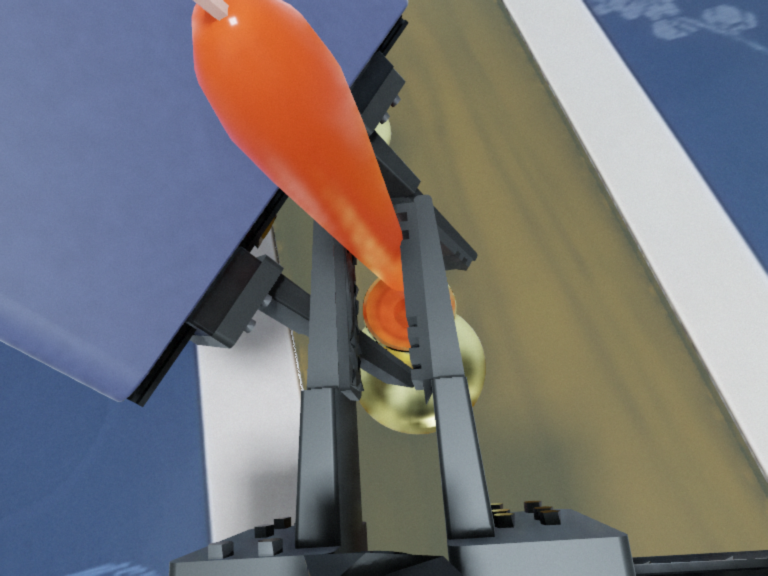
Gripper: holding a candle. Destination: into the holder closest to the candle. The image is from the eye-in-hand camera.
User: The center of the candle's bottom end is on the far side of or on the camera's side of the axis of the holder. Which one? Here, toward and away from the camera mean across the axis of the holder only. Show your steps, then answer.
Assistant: Lower end at (400, 275), holder at (408, 306)
Gap along the axis ≈ 4.5 mm
Pushed straight in, it lands at (400, 281)
Its miss has a component of 26.3 px away from the camera
Scale that way ≈ 2.38 px/mm
Offset = 26.3 / 2.38 = 11.1 mm
Answer: far side
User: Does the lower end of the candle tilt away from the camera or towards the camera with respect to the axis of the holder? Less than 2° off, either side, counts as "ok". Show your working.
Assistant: If it were straight, the candle would be seen about 28° from end-on
It's seen about 6° from end-on
Its top leans 28 - 6 = 22° towards the camera, so its lower end points away from the camera
Answer: away
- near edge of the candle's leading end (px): (402, 290)
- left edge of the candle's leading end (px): (384, 278)
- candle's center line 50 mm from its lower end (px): (389, 259)
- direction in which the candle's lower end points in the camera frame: [0.09, 0.06, 0.99]
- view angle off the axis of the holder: 25°
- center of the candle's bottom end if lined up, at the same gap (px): (408, 301)
